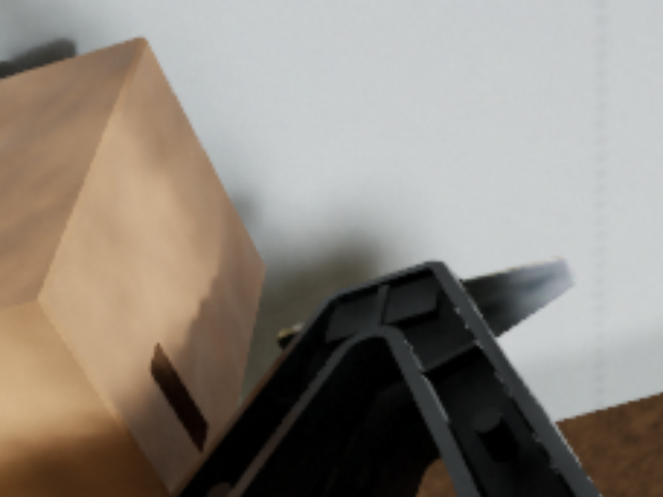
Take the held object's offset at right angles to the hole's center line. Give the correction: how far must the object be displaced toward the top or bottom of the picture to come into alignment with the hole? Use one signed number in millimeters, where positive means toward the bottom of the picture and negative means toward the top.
+0.6 mm

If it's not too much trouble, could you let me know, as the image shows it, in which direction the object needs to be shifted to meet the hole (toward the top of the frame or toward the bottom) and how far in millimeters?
Toward the bottom of the frame, 0.6 mm

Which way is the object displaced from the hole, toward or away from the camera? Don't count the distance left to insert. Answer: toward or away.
away

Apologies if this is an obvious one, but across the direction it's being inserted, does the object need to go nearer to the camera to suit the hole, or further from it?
nearer

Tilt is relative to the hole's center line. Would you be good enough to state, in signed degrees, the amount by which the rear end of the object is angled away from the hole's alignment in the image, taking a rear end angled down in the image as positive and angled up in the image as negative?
-5°
